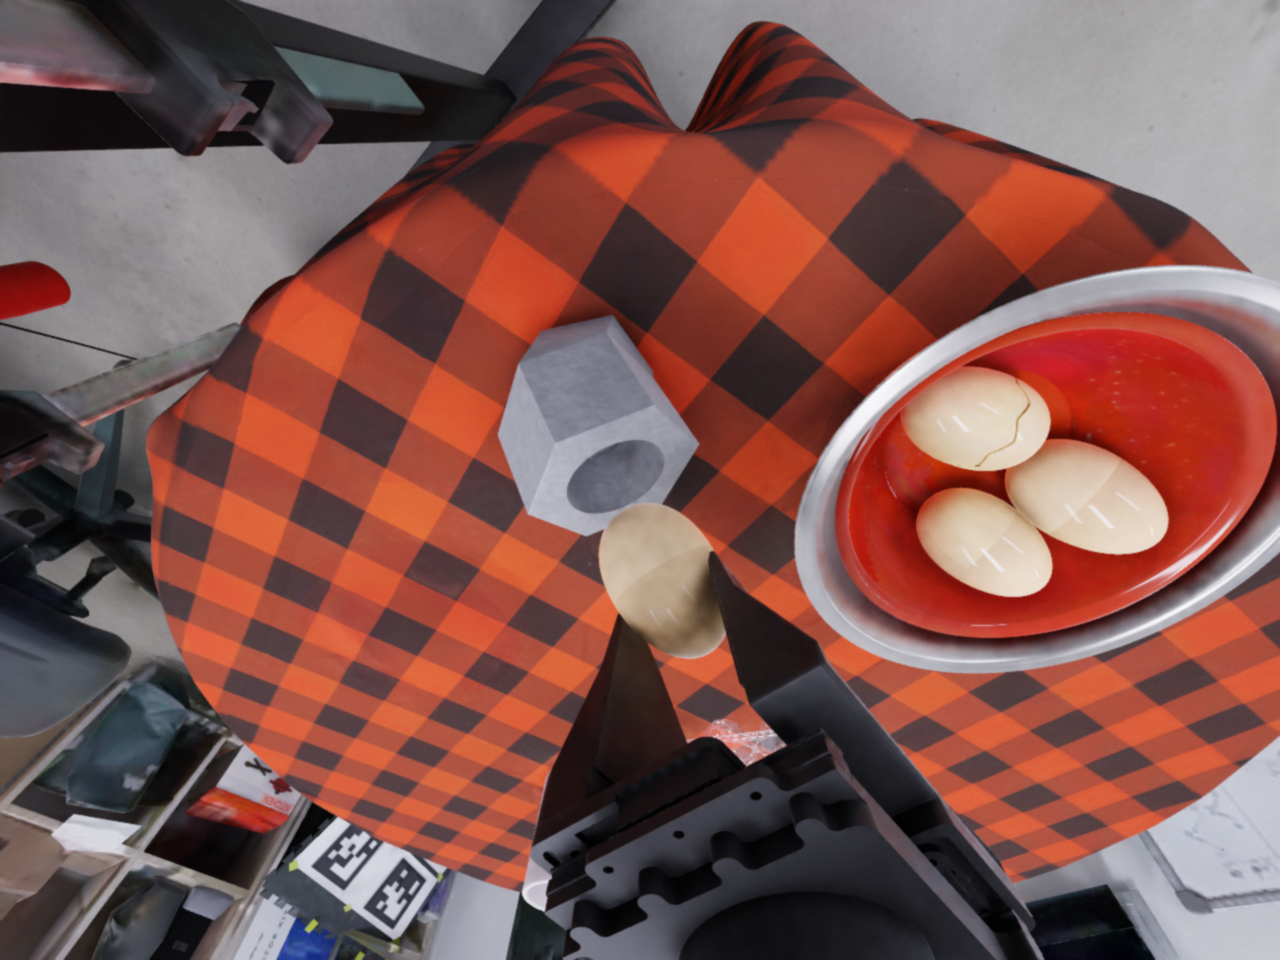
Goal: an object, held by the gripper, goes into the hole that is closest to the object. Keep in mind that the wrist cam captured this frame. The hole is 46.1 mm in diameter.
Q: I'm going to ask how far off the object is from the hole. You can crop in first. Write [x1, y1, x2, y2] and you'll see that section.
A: [410, 400, 780, 770]
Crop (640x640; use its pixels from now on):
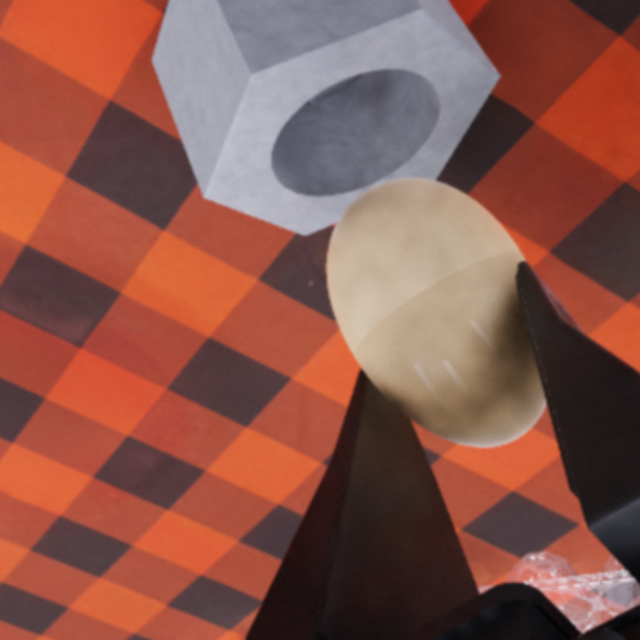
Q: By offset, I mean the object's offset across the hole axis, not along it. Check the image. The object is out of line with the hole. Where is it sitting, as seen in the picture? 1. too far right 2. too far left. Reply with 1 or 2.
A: 2
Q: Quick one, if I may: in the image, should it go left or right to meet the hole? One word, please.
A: right
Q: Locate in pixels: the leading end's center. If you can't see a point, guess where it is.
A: [369, 193]
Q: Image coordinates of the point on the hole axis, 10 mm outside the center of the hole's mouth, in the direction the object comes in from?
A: [373, 165]
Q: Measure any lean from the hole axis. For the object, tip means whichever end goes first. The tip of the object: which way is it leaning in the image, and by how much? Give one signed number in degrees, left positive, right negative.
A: 4°
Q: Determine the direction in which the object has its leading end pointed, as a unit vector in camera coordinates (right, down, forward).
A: [-0.51, -0.79, 0.34]
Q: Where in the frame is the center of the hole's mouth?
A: [358, 136]
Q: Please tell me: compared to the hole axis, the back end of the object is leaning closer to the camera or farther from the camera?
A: Farther
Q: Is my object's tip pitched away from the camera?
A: No.
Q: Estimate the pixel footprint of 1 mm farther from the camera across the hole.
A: 2.3
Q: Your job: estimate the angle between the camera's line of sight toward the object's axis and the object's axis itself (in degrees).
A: 72
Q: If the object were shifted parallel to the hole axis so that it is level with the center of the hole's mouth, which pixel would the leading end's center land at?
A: [343, 144]
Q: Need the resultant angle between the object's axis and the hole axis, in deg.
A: 14
